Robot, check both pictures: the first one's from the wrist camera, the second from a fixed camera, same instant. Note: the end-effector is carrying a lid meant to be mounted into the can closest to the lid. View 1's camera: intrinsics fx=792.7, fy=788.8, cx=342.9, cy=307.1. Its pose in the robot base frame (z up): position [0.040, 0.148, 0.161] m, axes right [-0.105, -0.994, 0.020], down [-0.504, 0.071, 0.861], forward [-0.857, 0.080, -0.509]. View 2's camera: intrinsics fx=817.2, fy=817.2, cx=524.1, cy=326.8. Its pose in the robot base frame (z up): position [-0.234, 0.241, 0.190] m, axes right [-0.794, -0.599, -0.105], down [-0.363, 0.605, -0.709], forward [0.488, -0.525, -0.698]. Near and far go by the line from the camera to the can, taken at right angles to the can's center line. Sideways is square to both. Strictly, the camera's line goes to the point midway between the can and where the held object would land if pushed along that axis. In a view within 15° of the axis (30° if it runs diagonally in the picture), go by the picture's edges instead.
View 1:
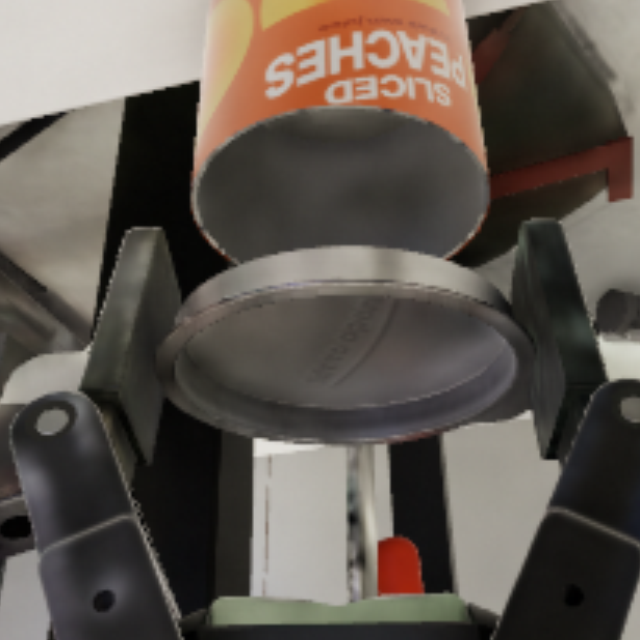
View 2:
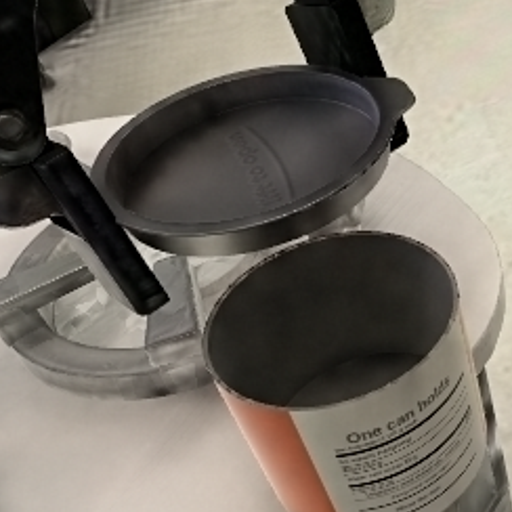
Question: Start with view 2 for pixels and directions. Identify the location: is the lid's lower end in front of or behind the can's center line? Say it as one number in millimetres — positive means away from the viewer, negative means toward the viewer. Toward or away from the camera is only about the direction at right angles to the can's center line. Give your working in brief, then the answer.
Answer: View 2: leading end at (256, 169), can at (331, 312)
View 1: leading end at (344, 340), can at (341, 209)
Let g be the gap along the axis, d the offset away from view 2's camera, and s the offset to the right in view 2
s ≈ -4.3 mm
In view 2 it looks 35.6 mm out along the axis: 0.77 g + 0.64 d + 0.01 s = 35.6
In view 1 it looks 23.5 mm out along the axis: 0.79 g - 0.56 d + 0.25 s = 23.5
Solving: g = 38.1 mm, d = 9.9 mm
Answer: 9.9
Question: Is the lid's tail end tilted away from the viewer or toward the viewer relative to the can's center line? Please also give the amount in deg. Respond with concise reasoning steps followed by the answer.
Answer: Leading end at (256, 169)
10 mm back along its center line: (241, 130)
If it were straight, that would be at (241, 130)
The difference has a component of 0.3 px toward the viewer
At about 2.22 px/mm, that's 0.3 / 2.22 = 0.1 mm
Its tail end leans asin(0.1 / 10) = 1° that way, so its leading end points away from the viewer
Answer: Toward, 1°
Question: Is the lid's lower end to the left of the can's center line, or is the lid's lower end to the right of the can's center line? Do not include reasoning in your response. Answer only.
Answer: Left
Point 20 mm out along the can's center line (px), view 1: (342, 287)
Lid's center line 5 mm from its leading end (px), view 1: (345, 365)
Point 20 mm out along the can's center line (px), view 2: (308, 250)
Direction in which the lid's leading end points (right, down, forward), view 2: [0.10, 0.70, 0.71]
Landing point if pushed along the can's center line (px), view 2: (306, 295)
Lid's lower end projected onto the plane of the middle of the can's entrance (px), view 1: (340, 176)
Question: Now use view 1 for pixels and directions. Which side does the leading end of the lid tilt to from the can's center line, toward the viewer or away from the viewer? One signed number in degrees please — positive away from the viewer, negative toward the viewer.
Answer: -1
